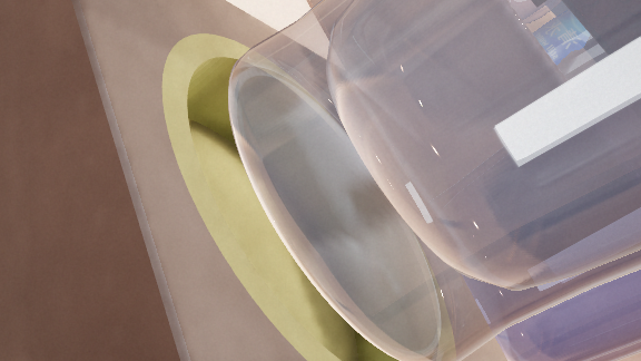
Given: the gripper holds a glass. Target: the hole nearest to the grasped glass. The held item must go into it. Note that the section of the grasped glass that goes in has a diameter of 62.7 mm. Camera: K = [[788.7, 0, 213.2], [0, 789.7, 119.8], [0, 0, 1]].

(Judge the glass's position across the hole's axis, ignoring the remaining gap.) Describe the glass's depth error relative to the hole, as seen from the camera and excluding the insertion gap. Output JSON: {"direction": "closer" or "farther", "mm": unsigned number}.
{"direction": "farther", "mm": 4.8}
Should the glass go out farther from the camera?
No
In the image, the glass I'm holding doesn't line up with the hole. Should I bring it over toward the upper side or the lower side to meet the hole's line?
upper
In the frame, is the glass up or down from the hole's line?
It's down from the line in the frame.
